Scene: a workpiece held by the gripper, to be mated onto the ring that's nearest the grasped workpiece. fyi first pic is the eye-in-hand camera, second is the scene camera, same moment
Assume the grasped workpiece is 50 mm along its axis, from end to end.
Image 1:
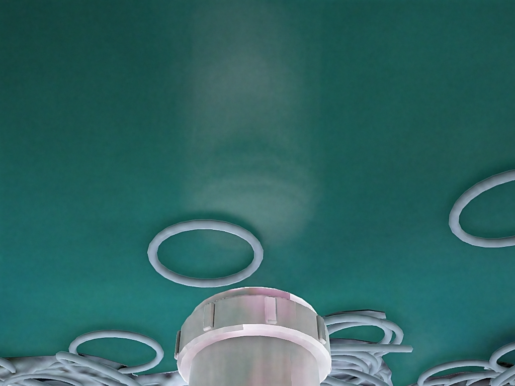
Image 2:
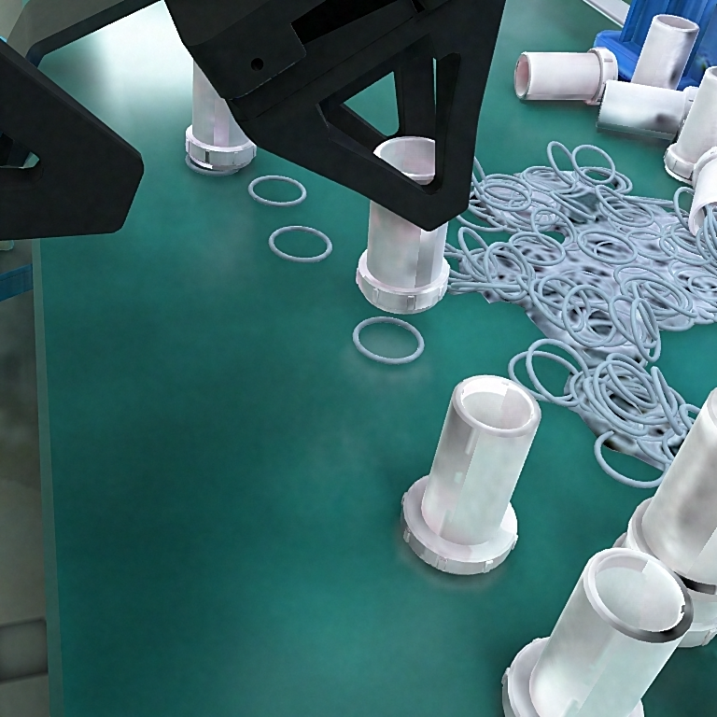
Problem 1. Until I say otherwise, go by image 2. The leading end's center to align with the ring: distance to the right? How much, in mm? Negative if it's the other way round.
-0.9
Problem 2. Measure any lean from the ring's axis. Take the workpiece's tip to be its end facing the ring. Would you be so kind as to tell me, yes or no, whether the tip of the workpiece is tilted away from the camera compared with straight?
Yes
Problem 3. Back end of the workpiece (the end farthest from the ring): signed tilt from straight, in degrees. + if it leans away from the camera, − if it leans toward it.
-4°
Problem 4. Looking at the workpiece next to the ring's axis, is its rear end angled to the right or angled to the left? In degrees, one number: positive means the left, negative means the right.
5
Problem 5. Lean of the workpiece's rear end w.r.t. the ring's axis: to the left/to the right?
Left
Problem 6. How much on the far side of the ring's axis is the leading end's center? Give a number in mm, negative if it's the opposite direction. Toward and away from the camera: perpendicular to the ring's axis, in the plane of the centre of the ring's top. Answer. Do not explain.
11.6
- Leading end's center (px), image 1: (254, 323)
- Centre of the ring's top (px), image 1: (205, 258)
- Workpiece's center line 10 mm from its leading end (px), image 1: (254, 367)
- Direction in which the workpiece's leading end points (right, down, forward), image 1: [0.00, -0.70, 0.71]
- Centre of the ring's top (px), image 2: (388, 338)
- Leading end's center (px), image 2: (401, 290)
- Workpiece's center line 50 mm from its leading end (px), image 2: (414, 157)
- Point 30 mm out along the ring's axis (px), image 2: (404, 263)
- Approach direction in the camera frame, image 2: [-0.14, 0.76, 0.63]
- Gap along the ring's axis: 12.0 mm
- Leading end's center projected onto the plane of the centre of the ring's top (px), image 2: (395, 318)
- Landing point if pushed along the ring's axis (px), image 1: (252, 273)
